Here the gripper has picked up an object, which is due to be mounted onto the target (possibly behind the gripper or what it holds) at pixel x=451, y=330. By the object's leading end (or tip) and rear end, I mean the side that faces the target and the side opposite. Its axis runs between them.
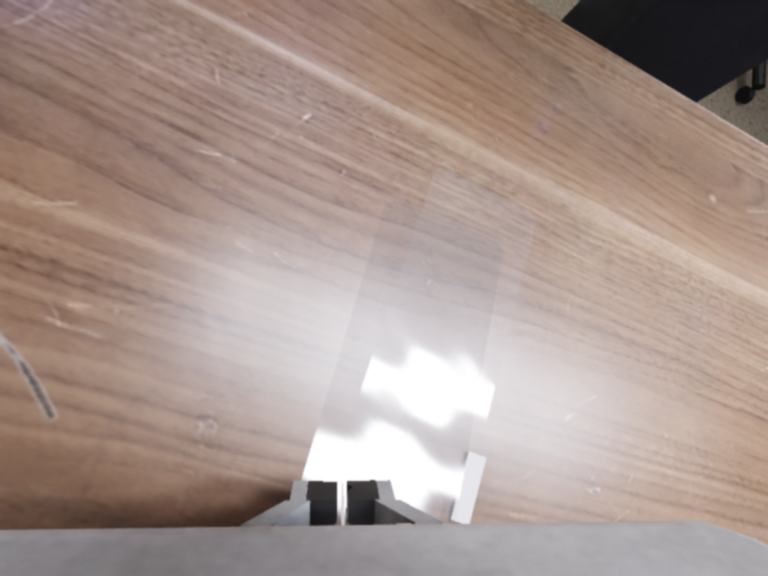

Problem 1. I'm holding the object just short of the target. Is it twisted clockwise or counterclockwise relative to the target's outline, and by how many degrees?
Counterclockwise, 2 degrees.
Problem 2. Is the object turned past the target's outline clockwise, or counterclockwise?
counterclockwise
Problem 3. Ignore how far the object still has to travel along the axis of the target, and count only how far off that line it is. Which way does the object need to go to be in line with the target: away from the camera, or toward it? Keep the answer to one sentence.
It needs to go away from the camera.
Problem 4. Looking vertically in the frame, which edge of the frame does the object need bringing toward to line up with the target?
The top edge
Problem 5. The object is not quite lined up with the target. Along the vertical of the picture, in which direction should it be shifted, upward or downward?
Upward
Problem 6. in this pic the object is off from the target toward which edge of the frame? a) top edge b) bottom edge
b
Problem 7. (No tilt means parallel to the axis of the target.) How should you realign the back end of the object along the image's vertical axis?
Tilt it down
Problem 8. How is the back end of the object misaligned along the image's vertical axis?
Tilted up
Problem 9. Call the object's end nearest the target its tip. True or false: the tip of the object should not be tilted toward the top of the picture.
False
